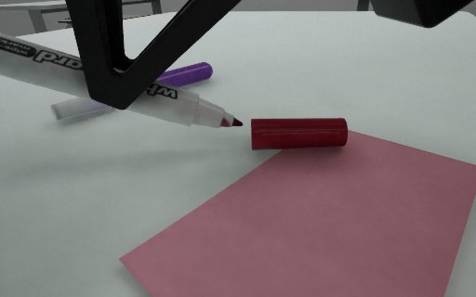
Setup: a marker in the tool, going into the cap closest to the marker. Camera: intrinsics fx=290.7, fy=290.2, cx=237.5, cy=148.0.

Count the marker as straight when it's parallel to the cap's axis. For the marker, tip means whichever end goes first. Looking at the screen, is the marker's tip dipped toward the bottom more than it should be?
Yes
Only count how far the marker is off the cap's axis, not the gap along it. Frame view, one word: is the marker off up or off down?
up
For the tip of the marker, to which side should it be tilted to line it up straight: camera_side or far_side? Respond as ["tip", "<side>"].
["tip", "camera_side"]
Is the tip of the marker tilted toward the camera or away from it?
away
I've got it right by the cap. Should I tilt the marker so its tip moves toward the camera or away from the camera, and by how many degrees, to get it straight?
Tip toward the camera, 18°
